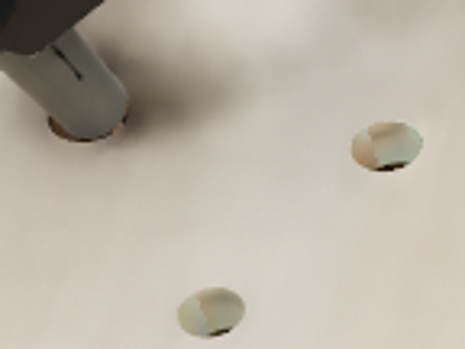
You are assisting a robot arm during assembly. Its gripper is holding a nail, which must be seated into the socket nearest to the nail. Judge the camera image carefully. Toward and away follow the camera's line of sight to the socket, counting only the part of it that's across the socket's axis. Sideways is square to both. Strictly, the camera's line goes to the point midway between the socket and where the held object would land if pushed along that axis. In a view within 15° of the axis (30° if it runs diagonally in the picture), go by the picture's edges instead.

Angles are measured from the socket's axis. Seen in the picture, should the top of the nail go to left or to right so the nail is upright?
right

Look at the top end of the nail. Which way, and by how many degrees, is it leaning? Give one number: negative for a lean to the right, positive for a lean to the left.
+14°

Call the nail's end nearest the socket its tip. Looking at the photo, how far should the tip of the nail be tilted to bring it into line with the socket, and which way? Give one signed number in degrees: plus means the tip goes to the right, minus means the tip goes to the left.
-14°

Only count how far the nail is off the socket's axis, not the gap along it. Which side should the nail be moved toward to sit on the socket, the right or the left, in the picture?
left

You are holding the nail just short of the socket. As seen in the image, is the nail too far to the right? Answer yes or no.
Yes

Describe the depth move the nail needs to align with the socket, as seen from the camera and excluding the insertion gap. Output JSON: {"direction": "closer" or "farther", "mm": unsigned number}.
{"direction": "farther", "mm": 4.1}

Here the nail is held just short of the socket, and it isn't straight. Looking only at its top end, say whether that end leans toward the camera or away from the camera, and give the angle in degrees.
Toward the camera, 14°

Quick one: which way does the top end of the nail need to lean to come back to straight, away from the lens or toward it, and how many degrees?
Away from the lens, 14°
